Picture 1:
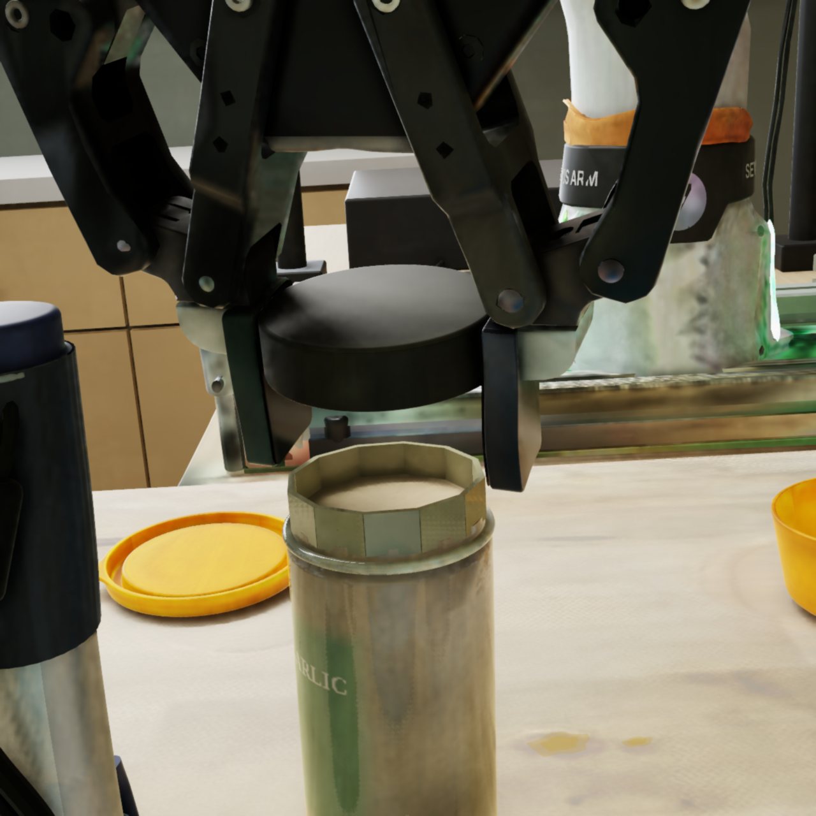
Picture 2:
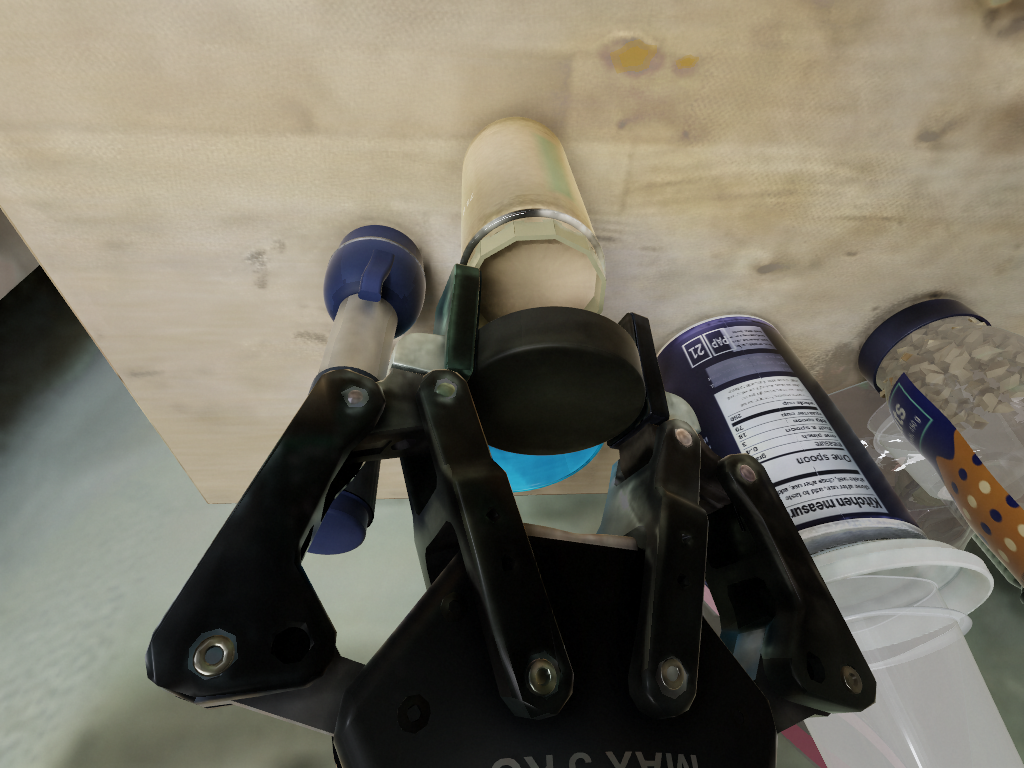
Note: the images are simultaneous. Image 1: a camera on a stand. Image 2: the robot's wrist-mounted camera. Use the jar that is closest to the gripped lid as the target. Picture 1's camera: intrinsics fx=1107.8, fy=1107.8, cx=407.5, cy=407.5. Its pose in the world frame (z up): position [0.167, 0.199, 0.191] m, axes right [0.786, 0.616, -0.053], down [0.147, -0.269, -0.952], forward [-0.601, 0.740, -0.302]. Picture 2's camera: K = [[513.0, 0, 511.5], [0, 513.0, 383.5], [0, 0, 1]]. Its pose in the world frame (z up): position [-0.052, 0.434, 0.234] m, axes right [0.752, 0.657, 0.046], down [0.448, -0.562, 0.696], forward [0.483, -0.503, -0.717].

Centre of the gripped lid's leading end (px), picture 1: (384, 361)
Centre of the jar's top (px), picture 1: (385, 474)
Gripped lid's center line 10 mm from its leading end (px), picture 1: (380, 317)
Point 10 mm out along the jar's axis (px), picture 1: (382, 432)
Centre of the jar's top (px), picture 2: (535, 299)
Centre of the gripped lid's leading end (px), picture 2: (546, 370)
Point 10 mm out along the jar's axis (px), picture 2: (537, 318)
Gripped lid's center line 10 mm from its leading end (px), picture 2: (548, 399)
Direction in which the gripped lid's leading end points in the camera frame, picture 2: [-0.01, -0.79, 0.62]
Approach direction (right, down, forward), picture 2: [-0.05, -0.70, 0.72]
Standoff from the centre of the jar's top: 27 mm
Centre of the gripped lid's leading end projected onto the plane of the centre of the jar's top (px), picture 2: (538, 312)
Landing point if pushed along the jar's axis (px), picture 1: (391, 482)
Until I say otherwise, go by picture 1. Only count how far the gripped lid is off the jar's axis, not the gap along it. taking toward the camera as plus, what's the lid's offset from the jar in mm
+5 mm
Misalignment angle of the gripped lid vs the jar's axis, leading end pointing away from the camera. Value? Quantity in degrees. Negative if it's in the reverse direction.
+8
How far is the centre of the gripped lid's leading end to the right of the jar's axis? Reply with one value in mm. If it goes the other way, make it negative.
+1
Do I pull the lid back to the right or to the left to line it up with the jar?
left
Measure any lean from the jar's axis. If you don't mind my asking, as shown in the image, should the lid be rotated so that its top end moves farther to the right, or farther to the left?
Its top end should move 2° farther to the right.
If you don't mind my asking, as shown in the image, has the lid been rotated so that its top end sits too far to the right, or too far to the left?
Its top end sits 2° too far to the left.
